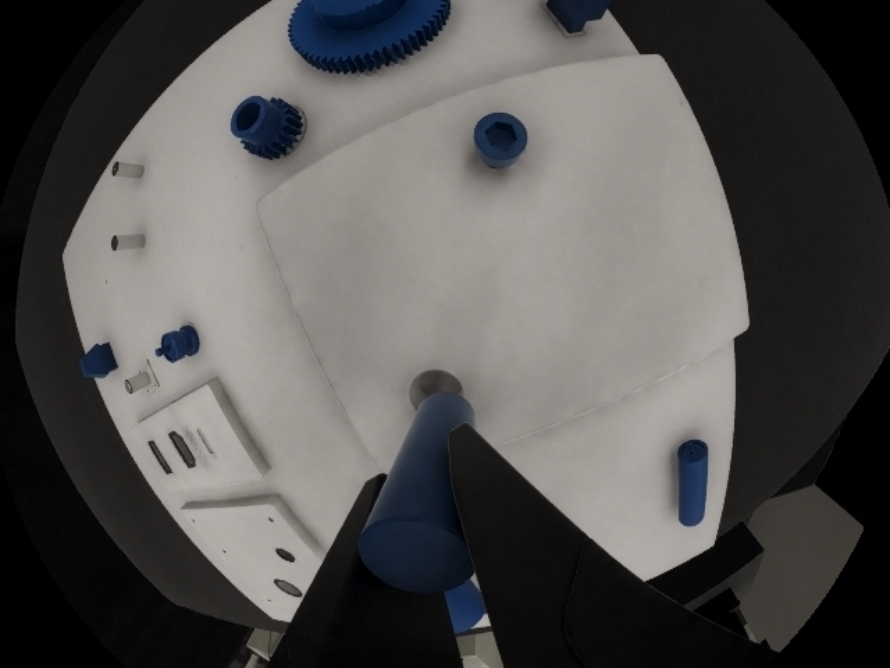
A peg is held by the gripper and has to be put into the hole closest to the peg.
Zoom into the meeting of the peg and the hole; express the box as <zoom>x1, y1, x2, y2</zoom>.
<zoom>240, 278, 630, 668</zoom>
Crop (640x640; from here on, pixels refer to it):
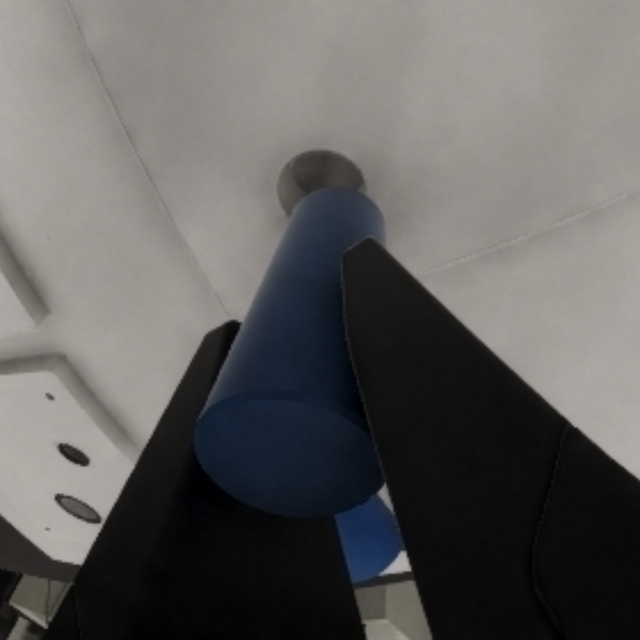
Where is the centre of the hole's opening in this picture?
[321, 192]
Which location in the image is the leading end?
[337, 231]
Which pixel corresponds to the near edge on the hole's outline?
[329, 151]
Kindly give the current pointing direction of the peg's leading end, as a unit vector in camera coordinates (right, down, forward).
[0.08, -0.13, 0.99]
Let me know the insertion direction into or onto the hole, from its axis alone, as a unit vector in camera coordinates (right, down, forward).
[0.08, -0.24, 0.97]
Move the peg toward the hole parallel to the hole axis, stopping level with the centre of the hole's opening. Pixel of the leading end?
[343, 195]
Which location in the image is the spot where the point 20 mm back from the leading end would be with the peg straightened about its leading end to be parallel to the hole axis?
[325, 305]
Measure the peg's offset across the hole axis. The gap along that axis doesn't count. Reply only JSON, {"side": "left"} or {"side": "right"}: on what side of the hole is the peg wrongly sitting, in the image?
{"side": "right"}
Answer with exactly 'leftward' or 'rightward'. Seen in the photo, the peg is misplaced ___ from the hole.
rightward
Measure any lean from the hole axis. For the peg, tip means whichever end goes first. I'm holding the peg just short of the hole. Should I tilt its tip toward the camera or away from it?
Toward the camera.
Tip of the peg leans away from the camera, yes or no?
Yes
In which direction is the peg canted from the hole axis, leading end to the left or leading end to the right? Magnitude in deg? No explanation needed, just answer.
1 degree right
